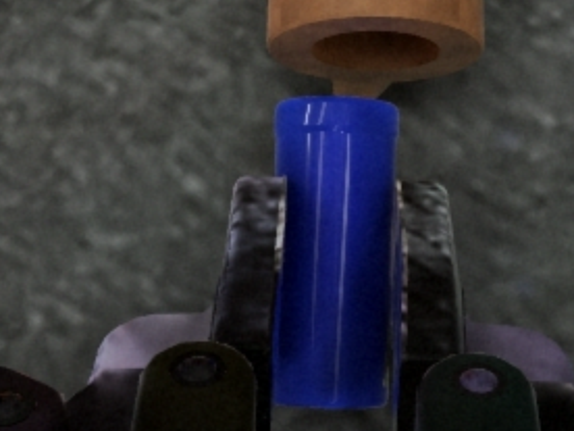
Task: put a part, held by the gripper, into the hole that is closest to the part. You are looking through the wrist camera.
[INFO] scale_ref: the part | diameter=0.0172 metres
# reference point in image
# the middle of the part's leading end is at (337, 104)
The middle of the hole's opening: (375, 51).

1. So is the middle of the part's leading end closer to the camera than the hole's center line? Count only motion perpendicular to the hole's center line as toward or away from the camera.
no
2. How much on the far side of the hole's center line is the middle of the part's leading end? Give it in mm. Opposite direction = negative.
+2.0
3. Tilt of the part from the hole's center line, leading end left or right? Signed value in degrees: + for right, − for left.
+1
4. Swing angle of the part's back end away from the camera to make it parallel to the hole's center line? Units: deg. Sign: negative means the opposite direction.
-7
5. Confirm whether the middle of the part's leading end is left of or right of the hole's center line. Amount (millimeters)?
left, 5.2 mm
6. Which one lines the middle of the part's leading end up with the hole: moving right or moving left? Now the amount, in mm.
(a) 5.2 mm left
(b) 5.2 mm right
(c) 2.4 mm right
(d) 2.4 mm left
b
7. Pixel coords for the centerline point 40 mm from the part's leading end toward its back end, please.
(328, 402)
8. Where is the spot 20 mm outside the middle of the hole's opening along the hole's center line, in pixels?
(374, 193)
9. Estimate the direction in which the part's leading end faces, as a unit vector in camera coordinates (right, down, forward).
[0.02, -0.98, 0.20]
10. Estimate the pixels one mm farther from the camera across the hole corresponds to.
2.2
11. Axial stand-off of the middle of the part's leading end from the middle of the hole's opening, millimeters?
7.1 mm
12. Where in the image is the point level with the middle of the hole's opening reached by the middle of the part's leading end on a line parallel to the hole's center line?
(337, 55)
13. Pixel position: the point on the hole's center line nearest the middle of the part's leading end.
(375, 100)
